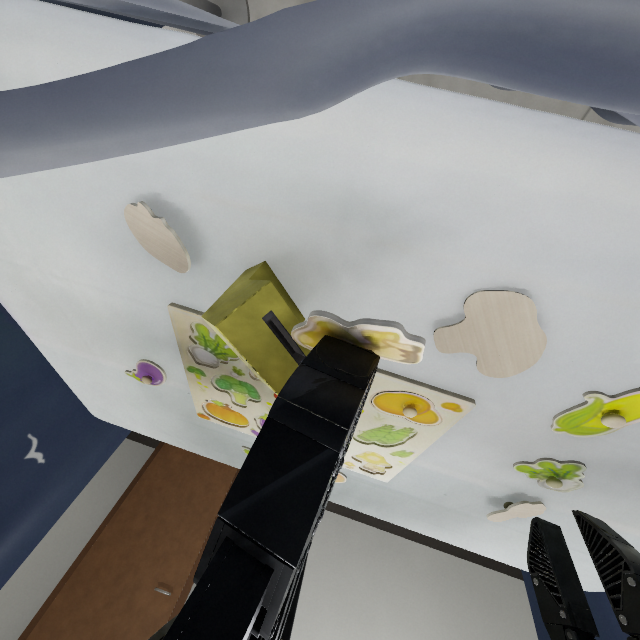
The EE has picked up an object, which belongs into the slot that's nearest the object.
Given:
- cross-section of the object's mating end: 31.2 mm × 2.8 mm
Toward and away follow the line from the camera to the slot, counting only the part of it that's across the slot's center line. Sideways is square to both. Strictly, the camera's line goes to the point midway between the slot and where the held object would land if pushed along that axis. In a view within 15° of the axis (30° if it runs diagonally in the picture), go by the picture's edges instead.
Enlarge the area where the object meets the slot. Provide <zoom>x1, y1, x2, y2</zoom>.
<zoom>200, 250, 460, 510</zoom>
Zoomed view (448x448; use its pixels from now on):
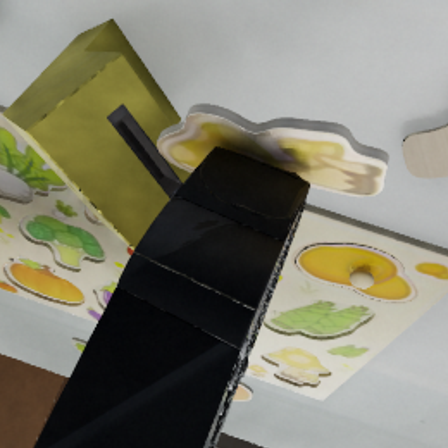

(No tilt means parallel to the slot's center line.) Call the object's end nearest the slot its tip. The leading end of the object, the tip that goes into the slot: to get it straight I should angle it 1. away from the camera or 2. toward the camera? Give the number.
1

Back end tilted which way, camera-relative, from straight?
Away from the camera.

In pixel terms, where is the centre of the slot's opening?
(149, 155)

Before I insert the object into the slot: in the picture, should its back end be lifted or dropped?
Dropped

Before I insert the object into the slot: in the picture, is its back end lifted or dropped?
Lifted

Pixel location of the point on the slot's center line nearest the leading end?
(169, 164)

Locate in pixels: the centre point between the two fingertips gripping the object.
(260, 174)

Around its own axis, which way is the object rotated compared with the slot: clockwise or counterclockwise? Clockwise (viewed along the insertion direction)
counterclockwise

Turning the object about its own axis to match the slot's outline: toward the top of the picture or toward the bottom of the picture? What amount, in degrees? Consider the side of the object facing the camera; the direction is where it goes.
up, 17°

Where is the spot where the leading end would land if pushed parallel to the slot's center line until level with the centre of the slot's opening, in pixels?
(150, 149)

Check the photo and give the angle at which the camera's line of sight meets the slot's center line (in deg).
30°

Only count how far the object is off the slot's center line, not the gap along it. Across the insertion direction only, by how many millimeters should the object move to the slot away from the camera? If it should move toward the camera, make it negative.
+1.0 mm

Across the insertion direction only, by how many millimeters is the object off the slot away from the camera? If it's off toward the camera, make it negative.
-1.0 mm

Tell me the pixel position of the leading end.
(169, 157)
